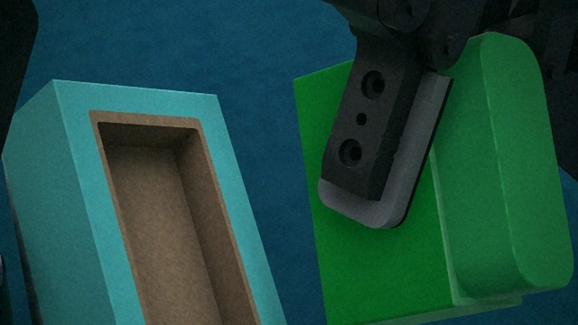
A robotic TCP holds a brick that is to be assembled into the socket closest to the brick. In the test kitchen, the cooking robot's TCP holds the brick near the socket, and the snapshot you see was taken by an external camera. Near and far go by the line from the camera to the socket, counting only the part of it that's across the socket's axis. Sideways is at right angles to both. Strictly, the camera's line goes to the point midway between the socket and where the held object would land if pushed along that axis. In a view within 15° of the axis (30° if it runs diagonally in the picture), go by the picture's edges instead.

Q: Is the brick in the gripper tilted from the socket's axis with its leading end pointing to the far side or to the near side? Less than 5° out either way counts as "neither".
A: neither
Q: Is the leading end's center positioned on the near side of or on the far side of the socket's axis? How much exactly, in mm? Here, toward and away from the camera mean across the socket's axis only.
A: Far side, 11 mm
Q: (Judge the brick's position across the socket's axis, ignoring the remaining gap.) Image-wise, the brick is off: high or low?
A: Low
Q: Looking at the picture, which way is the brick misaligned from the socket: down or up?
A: Down
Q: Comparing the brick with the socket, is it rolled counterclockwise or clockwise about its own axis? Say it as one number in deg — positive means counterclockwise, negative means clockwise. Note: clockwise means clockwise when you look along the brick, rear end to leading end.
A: 1
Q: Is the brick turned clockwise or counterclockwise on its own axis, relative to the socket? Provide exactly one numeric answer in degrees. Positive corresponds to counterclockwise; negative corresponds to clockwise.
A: 1
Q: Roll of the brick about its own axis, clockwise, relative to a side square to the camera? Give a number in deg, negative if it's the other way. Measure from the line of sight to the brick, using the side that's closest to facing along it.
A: 11
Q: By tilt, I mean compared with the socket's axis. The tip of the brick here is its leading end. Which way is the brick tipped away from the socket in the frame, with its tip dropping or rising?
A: rising
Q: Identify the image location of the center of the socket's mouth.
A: (180, 236)
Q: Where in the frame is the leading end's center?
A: (346, 205)
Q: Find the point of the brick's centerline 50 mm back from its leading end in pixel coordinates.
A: (523, 160)
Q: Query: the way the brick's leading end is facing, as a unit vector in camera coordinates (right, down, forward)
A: [-0.77, 0.22, 0.59]
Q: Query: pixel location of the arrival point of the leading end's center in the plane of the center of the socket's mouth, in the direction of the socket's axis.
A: (241, 274)
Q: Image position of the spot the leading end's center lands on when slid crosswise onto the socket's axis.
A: (283, 163)
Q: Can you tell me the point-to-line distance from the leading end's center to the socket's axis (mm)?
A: 21 mm
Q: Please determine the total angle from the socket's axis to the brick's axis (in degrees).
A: 15°
